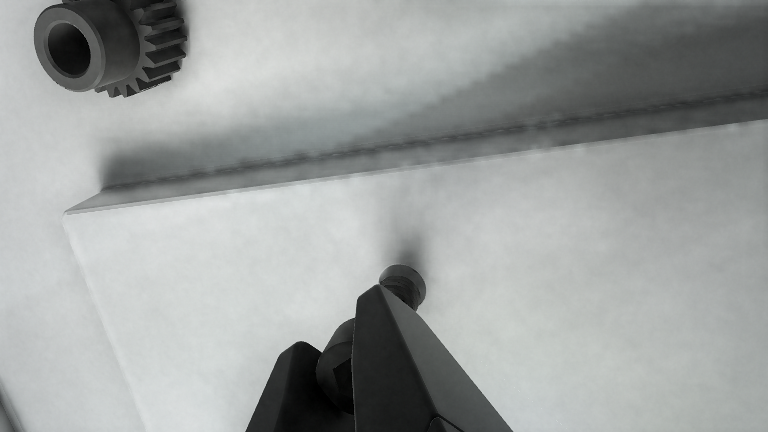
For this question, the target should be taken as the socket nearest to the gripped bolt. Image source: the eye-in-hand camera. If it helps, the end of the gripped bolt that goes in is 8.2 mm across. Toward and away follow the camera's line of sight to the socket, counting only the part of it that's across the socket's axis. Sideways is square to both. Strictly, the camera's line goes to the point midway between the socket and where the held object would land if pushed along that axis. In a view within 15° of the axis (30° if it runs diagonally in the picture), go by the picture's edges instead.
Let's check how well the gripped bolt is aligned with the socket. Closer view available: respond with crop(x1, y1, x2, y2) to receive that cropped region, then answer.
crop(340, 260, 440, 360)
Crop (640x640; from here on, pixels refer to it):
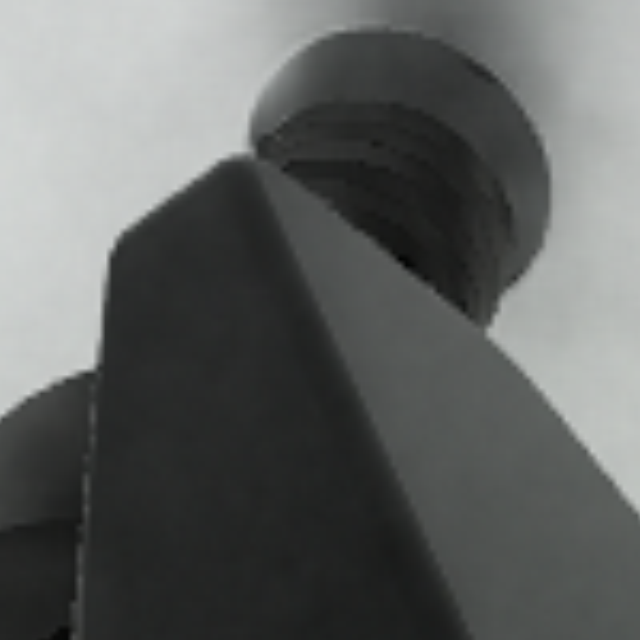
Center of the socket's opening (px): (396, 174)
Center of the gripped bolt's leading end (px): (373, 224)
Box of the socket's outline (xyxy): [250, 33, 547, 312]
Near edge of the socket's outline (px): (471, 63)
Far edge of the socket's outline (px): (324, 281)
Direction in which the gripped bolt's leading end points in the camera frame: [0.22, -0.33, 0.92]
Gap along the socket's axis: 2.8 mm
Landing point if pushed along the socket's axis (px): (404, 178)

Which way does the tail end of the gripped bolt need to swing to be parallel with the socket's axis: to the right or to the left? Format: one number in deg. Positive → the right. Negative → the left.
-4

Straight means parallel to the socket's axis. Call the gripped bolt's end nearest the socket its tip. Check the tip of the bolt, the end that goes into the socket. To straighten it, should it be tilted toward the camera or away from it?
Toward the camera

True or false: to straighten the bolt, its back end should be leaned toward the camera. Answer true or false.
false

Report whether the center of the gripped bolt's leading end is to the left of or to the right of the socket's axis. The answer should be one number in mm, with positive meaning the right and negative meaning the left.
0.3
